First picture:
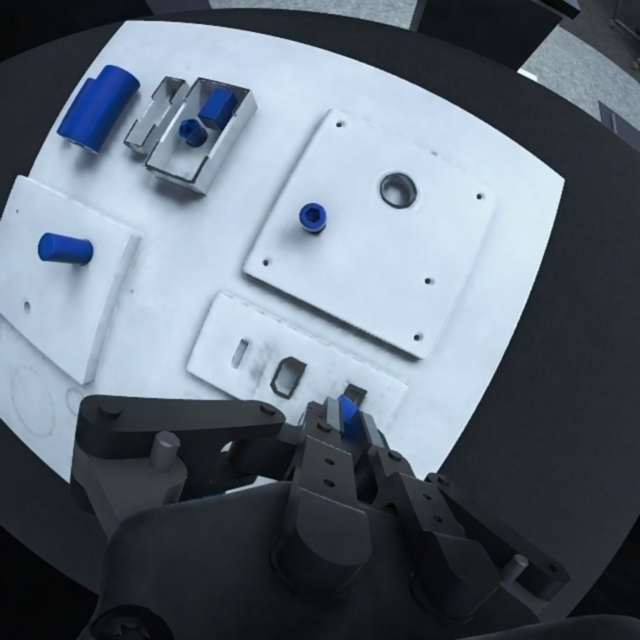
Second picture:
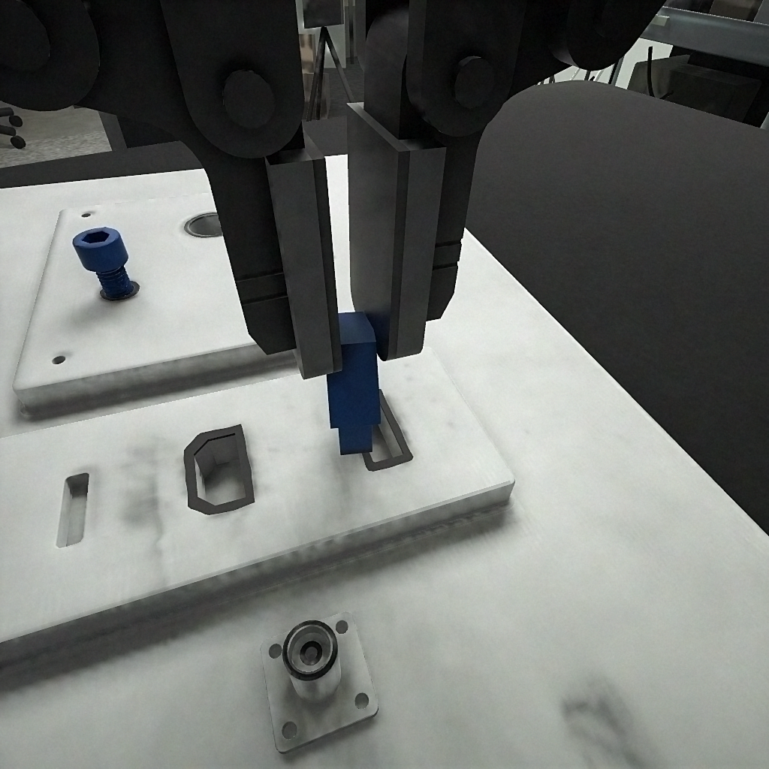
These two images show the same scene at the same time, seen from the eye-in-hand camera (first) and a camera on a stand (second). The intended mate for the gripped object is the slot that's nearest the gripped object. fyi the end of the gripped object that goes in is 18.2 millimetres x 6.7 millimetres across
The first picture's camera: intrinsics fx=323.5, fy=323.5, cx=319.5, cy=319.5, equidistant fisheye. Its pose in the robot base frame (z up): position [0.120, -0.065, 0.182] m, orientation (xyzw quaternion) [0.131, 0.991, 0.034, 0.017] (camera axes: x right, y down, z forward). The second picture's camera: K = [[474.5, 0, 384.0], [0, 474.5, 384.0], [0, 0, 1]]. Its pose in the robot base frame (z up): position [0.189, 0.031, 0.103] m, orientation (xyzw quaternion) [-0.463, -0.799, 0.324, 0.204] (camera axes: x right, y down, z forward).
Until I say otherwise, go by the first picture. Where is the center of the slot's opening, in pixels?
(348, 406)
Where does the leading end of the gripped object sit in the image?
(335, 410)
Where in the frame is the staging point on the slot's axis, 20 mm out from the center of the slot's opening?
(350, 419)
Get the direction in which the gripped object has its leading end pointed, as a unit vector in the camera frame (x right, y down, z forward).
[0.02, -0.05, 1.00]
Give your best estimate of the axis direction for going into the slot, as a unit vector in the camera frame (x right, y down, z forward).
[0.02, -0.07, 1.00]
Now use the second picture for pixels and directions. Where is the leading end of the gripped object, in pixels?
(352, 421)
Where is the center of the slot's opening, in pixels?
(375, 427)
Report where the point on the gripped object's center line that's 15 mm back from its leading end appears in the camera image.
(350, 371)
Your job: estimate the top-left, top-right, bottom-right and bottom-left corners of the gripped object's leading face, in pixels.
(334, 393), (363, 391), (372, 452), (340, 455)
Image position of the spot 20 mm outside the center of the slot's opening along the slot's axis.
(376, 366)
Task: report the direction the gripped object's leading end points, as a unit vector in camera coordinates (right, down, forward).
[-0.02, 0.72, 0.69]
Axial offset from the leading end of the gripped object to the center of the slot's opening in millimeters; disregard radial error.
8 mm
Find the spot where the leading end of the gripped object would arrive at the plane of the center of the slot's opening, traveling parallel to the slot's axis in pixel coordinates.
(353, 442)
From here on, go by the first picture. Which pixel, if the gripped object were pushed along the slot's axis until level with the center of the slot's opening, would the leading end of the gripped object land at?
(335, 405)
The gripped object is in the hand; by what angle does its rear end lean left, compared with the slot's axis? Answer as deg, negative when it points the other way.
0
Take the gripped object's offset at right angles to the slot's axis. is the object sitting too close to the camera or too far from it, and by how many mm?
too close to the camera, 1 mm
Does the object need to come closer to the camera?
No.
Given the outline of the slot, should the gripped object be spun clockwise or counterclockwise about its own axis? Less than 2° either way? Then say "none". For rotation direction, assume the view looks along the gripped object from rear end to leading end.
Counterclockwise
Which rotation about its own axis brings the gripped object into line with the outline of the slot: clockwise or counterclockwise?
Counterclockwise
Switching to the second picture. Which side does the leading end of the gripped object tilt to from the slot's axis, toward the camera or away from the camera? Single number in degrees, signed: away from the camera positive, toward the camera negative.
-1
